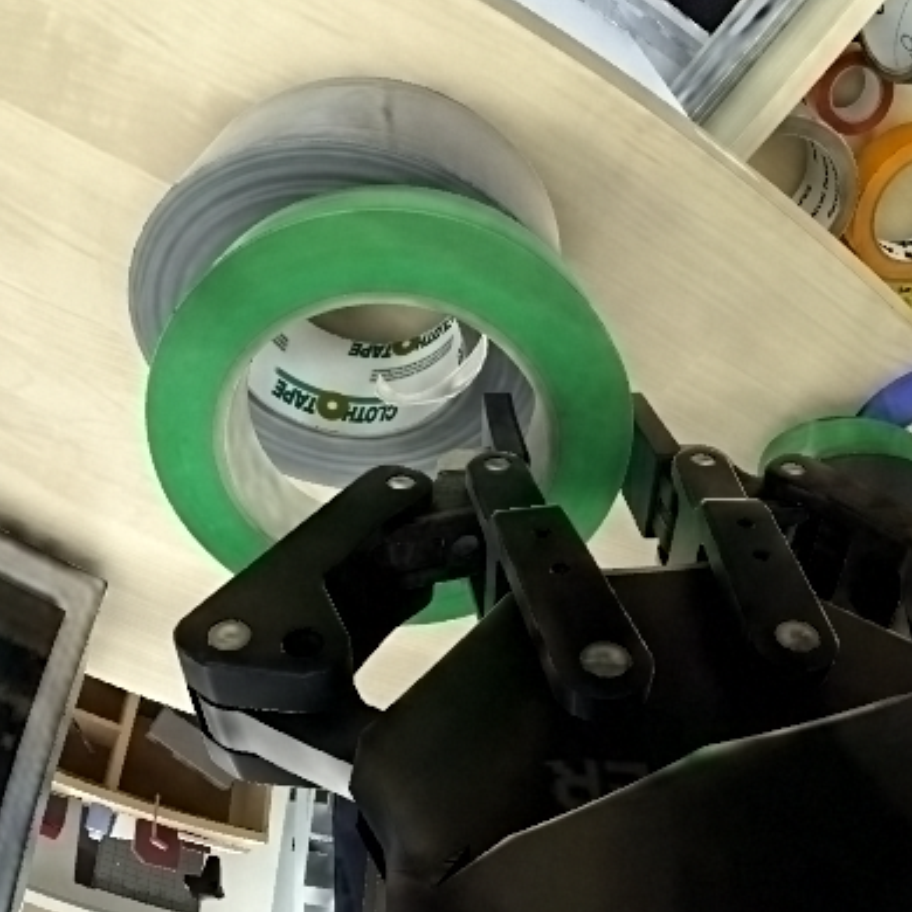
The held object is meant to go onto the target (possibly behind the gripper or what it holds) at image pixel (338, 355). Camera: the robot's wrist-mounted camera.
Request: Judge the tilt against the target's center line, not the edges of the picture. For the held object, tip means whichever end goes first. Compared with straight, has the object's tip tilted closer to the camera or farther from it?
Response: Farther from the camera.
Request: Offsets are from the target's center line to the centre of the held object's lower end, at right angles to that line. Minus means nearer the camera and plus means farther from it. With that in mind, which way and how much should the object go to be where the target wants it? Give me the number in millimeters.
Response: +10.9 mm
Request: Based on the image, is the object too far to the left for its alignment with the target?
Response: No
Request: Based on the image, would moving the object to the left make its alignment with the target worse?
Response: No
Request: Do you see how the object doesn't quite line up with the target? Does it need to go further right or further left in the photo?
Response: It needs to go further left.
